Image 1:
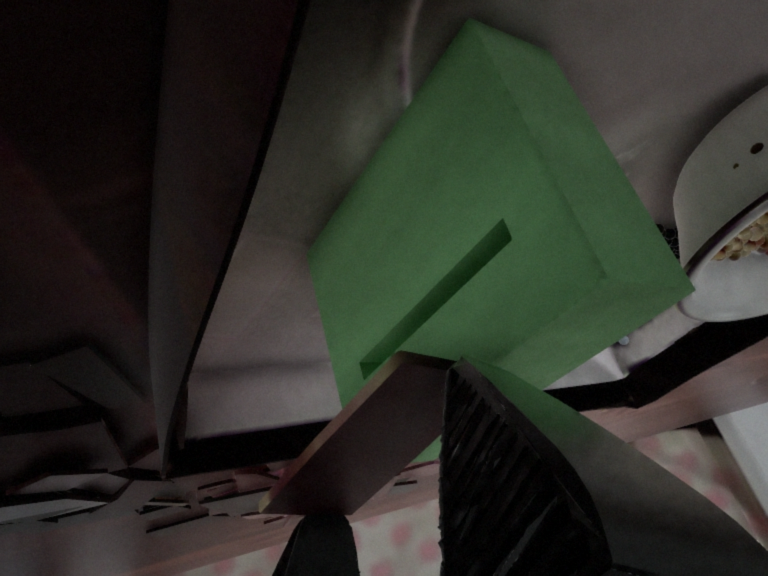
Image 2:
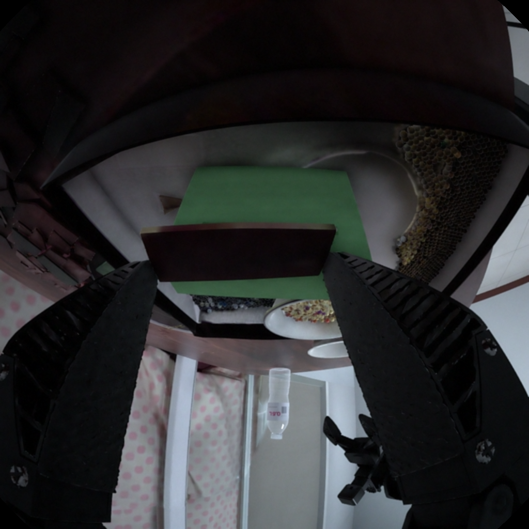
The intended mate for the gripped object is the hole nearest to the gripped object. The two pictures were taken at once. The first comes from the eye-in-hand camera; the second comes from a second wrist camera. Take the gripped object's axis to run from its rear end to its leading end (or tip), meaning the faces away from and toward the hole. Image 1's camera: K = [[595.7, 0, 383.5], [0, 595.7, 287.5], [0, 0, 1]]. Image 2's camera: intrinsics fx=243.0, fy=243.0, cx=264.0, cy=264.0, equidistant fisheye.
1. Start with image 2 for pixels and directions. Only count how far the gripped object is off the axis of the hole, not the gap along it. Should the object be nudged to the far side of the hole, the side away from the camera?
Yes

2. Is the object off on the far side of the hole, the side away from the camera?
No

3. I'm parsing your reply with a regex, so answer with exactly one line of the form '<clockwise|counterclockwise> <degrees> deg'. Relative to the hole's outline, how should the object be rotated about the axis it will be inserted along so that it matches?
clockwise 7 deg

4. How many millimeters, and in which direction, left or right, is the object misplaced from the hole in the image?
13.2 mm, left

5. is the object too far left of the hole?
yes

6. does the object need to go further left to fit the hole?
no

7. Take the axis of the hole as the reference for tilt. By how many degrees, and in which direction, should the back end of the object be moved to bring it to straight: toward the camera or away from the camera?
7°, toward the camera

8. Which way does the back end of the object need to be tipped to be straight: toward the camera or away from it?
The back end needs to be tipped toward the camera.

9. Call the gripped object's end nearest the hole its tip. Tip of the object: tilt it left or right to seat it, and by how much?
Right by 4°
